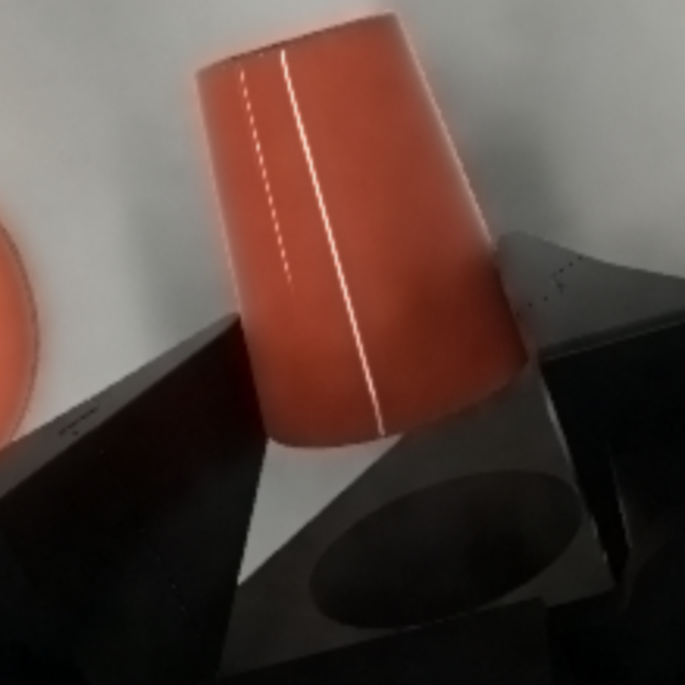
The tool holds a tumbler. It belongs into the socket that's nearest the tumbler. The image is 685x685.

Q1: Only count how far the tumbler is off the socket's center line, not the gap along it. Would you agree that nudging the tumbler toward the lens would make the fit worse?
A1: No
